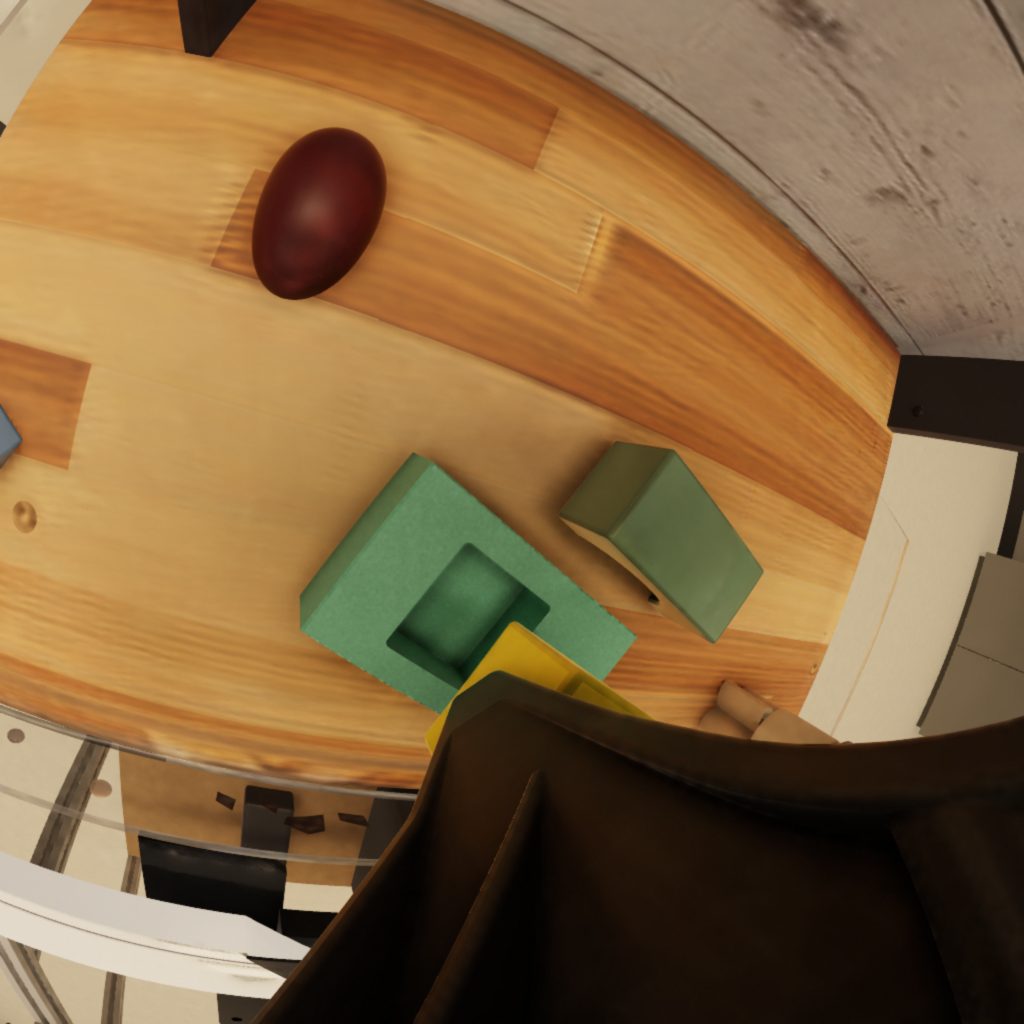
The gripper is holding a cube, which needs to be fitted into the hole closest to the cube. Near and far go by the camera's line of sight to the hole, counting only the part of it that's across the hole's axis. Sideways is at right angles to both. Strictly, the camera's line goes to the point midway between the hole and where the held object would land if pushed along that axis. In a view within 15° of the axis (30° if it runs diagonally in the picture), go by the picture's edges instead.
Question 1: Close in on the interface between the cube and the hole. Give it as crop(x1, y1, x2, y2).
crop(310, 510, 750, 950)
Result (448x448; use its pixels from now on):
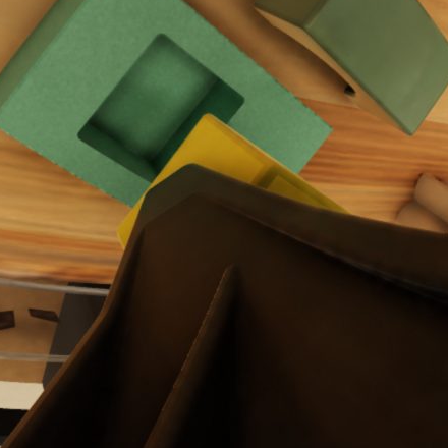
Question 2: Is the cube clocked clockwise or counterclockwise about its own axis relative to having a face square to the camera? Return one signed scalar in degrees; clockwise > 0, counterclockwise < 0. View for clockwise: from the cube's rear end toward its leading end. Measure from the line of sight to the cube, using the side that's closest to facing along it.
-15
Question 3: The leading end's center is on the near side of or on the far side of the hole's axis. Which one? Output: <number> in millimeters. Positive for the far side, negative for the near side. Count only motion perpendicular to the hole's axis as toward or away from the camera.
6.0
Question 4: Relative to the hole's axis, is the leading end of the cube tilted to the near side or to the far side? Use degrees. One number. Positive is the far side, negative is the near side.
7
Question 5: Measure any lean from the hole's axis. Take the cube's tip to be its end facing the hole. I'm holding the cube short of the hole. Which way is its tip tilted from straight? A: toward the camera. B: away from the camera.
B
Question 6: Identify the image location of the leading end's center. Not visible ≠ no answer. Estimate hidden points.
(212, 204)
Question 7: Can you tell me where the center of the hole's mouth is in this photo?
(164, 118)
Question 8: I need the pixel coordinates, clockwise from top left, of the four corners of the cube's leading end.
(204, 108), (301, 177), (218, 284), (112, 230)
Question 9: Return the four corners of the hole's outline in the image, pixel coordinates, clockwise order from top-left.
(160, 30), (246, 99), (169, 193), (75, 136)
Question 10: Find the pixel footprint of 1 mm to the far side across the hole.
3.5
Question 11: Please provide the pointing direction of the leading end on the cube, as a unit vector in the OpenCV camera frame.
[-0.34, -0.07, 0.94]
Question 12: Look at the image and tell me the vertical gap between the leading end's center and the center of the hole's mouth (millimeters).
29.3
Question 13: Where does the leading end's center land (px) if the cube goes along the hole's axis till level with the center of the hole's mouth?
(166, 142)
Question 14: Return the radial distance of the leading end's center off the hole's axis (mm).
6.8
